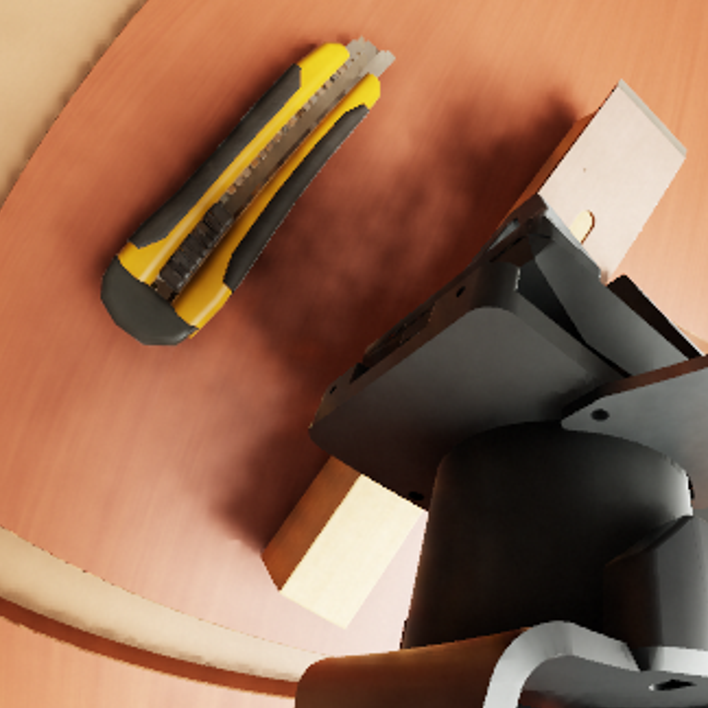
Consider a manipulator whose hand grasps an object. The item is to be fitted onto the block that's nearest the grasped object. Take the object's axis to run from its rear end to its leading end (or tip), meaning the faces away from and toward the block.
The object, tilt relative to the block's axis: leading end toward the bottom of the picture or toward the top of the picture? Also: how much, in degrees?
10° up

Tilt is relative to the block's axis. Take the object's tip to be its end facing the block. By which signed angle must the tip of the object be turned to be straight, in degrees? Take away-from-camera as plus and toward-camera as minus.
-10°

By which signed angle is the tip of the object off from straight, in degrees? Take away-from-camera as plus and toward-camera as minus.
+10°

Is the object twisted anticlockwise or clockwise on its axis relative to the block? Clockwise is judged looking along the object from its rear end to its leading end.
Anticlockwise

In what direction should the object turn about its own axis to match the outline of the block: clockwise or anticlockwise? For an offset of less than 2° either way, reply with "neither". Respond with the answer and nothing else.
Clockwise

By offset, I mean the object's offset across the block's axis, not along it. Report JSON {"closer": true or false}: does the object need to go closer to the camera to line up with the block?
{"closer": true}

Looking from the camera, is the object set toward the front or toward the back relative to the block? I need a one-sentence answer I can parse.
It is set toward the back.

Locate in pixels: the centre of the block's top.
[508, 319]

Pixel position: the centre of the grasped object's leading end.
[540, 281]

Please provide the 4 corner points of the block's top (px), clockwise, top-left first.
[623, 94], [656, 134], [345, 631], [277, 593]

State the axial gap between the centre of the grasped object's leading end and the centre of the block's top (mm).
21

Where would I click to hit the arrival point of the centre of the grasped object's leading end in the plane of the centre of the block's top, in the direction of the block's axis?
[509, 288]

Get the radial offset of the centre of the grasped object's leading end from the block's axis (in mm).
12
